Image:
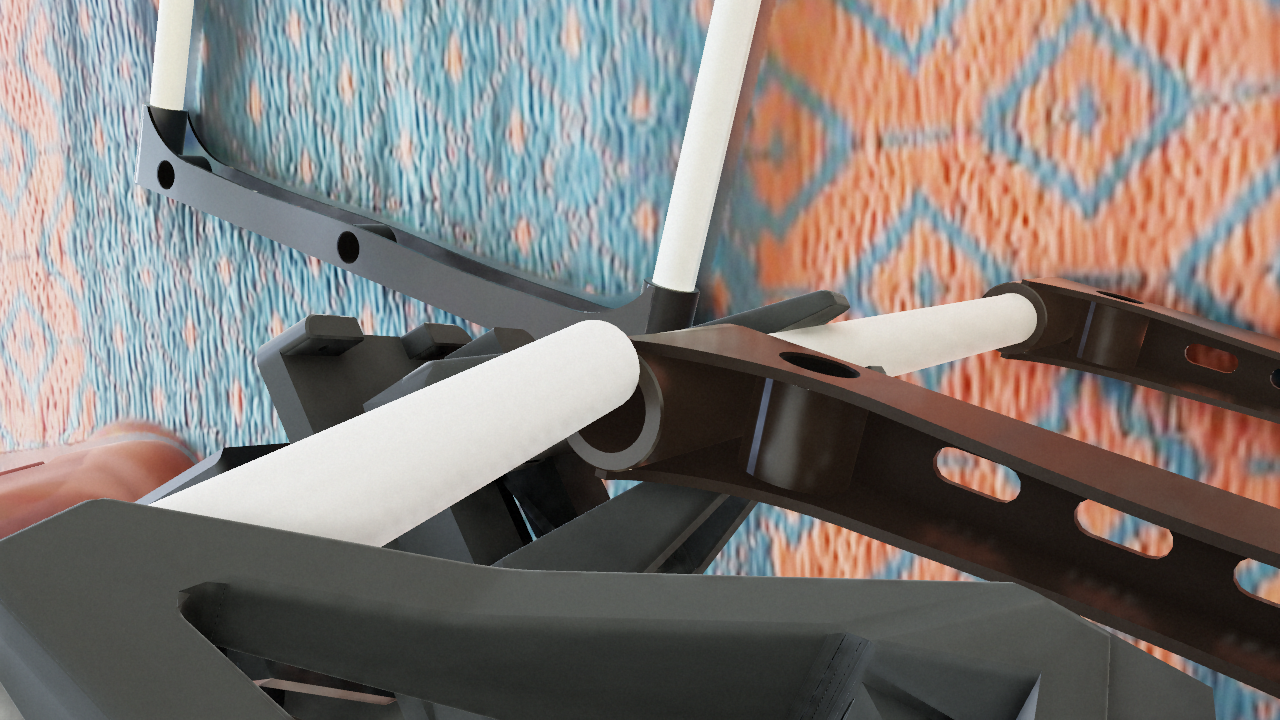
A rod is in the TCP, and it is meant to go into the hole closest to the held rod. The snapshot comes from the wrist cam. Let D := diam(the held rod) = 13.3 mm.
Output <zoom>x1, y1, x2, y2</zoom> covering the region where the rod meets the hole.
<zoom>250, 160, 740, 650</zoom>
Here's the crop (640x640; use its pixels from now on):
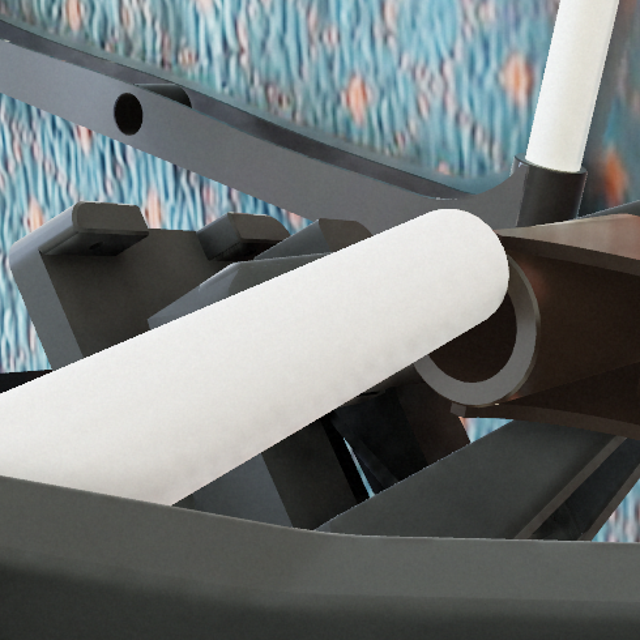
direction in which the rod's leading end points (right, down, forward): [0.40, -0.21, 0.89]
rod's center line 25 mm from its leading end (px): x=341, y=324
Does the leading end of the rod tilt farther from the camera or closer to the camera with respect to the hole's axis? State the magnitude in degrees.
9 degrees farther
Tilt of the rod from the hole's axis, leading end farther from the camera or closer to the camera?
farther
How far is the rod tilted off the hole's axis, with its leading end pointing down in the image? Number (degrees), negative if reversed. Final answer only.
-9
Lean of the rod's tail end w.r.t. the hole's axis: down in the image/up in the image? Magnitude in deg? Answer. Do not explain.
9 degrees down
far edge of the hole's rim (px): x=420, y=331
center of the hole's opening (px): x=467, y=323
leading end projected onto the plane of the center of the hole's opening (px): x=470, y=265
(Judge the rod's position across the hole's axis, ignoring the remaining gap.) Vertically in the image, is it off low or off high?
High
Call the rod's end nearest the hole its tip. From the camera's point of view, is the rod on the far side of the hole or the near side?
The near side
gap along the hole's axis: 3.3 mm
